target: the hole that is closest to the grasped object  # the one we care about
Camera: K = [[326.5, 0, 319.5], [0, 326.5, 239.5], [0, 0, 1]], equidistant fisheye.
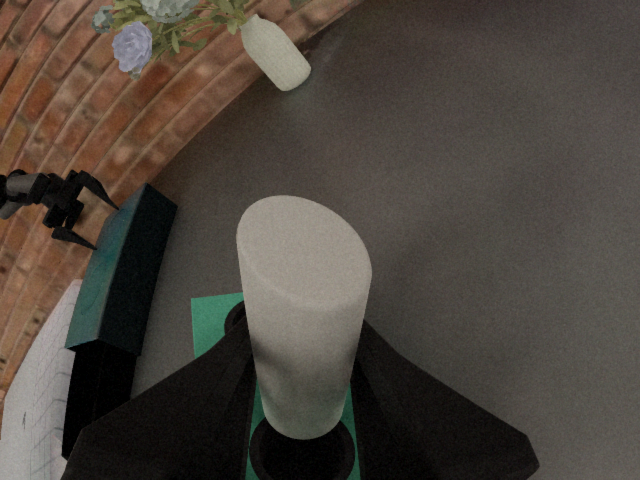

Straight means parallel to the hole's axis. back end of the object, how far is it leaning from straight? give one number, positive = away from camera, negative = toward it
+2°
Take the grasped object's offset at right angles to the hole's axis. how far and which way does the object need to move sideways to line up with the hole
4 mm right
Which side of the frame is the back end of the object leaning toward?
Left
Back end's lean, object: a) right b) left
b
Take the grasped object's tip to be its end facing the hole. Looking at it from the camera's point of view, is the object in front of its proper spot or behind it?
behind
